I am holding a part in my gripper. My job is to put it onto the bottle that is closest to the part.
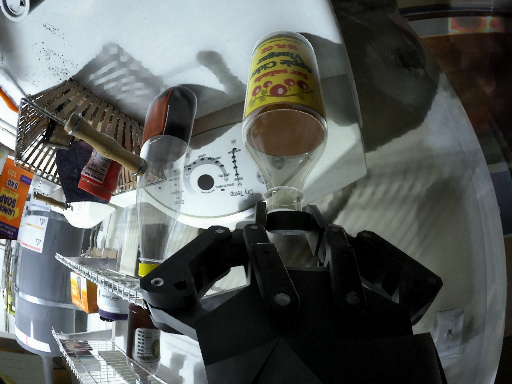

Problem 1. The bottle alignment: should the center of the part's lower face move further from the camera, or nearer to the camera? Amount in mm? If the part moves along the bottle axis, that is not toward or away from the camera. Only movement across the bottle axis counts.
Unclear from this view: somewhere between 6.0 mm nearer and 5.0 mm further. I'd look again from closer, or from another side.
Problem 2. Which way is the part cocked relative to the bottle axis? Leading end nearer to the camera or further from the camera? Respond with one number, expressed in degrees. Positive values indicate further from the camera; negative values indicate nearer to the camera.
-4
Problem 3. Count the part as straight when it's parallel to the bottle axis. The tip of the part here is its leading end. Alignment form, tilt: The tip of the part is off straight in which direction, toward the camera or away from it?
The tip is off straight by 4° toward the camera.
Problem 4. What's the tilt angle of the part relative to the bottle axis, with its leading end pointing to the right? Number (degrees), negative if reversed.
0
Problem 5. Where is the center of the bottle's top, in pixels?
[283, 214]
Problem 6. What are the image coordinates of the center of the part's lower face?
[289, 215]
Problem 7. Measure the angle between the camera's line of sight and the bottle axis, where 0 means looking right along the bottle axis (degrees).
74 degrees
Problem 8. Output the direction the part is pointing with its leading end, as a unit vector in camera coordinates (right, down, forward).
[0.05, -0.95, 0.29]
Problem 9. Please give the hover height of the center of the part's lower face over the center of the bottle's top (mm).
1.5 mm
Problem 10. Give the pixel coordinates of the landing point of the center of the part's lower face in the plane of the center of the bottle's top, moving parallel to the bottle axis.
[289, 213]
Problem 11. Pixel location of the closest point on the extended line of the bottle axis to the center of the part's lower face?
[283, 216]
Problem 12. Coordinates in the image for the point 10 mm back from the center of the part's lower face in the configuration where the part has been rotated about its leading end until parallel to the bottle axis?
[289, 229]
